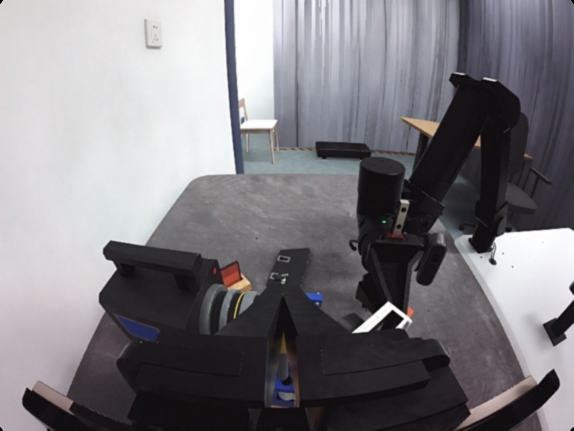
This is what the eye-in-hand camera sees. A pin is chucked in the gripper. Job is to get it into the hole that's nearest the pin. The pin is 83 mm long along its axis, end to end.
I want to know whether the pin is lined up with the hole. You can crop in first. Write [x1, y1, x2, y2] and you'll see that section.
[220, 330, 320, 430]
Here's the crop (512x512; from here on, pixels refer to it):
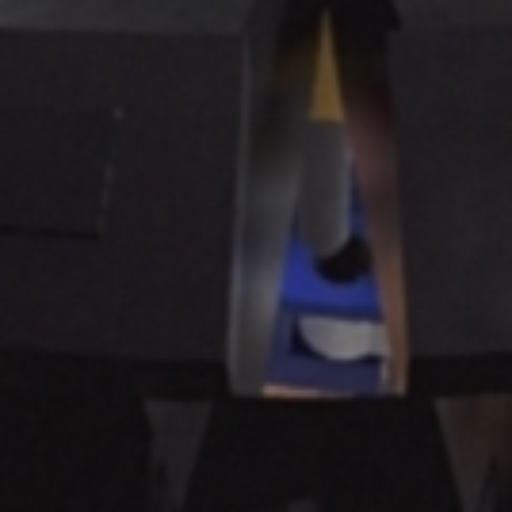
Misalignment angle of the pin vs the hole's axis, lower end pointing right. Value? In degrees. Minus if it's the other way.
-1
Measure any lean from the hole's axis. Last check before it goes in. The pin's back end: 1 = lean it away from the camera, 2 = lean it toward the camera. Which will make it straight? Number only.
2
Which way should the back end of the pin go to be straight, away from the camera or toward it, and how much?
Toward the camera, 6 degrees.
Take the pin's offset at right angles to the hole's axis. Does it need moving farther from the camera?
Yes.
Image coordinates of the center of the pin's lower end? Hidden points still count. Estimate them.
(323, 246)
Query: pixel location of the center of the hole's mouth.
(342, 258)
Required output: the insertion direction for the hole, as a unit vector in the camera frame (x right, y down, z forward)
[0.01, 0.83, 0.56]
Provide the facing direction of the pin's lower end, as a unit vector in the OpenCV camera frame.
[-0.01, 0.88, 0.47]
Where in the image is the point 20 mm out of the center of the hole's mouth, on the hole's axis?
(340, 217)
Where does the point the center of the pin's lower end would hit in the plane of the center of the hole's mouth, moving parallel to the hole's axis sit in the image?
(325, 268)
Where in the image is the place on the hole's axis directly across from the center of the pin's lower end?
(341, 234)
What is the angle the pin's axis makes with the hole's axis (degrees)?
6 deg
